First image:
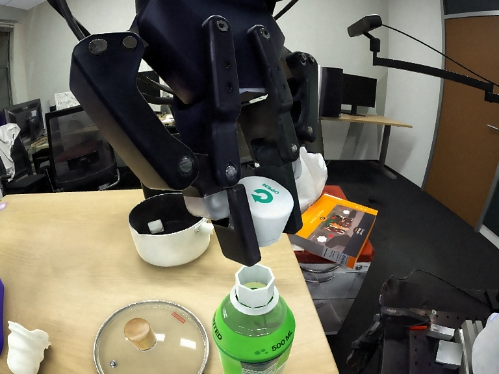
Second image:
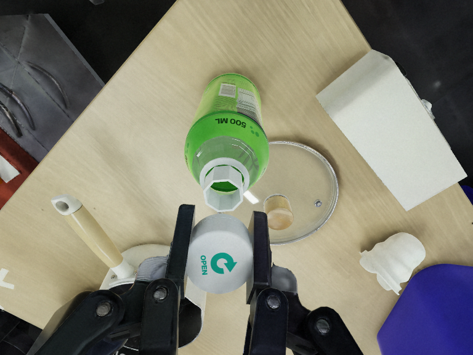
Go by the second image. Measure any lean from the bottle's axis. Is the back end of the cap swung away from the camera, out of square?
No
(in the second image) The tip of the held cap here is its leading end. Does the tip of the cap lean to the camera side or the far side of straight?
It leans to the far side, by 17°.
